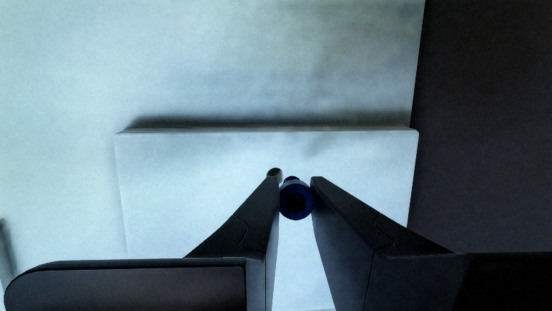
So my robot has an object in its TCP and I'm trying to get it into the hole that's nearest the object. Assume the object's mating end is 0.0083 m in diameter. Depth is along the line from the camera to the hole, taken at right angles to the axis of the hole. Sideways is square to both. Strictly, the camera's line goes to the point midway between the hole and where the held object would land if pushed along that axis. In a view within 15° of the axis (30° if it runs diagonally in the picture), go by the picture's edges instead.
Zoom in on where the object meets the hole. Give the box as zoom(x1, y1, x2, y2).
zoom(220, 120, 330, 230)
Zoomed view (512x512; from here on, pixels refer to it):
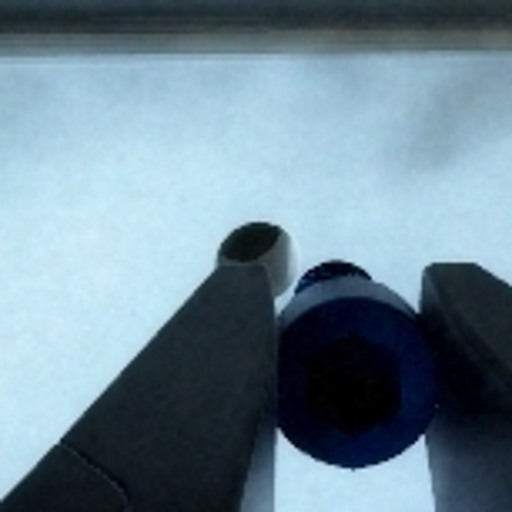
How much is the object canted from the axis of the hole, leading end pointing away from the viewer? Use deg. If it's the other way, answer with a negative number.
11
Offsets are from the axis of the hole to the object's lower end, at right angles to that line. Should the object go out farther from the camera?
Yes
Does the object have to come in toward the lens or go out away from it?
out
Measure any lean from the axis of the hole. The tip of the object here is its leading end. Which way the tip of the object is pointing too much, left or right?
It points too much to the right.
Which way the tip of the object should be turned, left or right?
It should be turned to the left.
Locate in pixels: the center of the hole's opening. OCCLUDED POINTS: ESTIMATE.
(258, 263)
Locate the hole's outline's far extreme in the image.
(274, 298)
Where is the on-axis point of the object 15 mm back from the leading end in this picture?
(344, 341)
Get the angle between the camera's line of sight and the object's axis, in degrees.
12
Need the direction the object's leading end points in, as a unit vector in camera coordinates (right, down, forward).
[0.01, -0.11, 0.99]
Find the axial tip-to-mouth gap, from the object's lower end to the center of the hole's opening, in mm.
21
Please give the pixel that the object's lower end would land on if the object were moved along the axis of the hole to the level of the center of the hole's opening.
(301, 236)
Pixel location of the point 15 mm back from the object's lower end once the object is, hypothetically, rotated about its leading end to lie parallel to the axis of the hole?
(367, 366)
